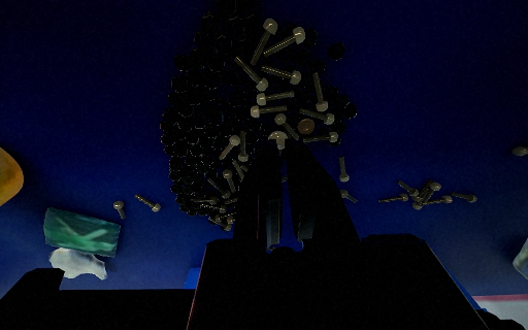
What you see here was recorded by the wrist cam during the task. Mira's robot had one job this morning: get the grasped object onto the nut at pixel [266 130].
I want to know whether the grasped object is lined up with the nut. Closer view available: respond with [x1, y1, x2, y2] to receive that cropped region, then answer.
[220, 90, 330, 200]
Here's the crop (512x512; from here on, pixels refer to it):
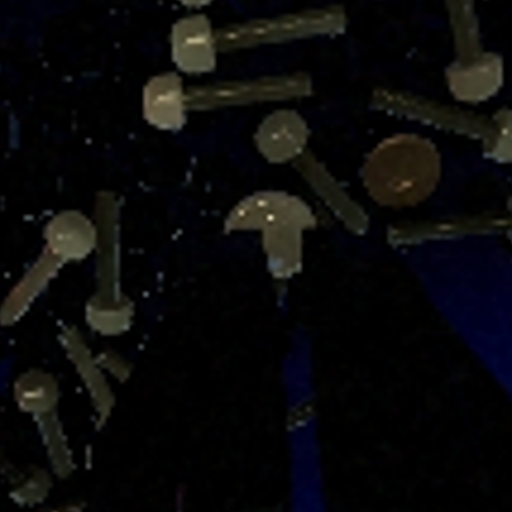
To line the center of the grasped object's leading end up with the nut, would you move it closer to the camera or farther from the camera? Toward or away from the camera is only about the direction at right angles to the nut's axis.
closer
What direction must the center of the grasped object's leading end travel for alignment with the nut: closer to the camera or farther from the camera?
closer
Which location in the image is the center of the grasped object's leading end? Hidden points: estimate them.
[269, 232]
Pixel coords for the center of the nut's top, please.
[217, 187]
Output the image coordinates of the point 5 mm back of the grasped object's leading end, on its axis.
[272, 252]
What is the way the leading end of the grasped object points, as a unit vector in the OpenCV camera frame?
[-0.02, -0.59, 0.81]
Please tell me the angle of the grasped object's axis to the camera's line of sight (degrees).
29
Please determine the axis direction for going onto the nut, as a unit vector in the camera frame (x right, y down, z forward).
[-0.02, -0.56, 0.83]
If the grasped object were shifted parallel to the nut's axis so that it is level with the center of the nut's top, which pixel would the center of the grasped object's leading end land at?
[264, 206]
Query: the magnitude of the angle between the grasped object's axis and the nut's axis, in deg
2
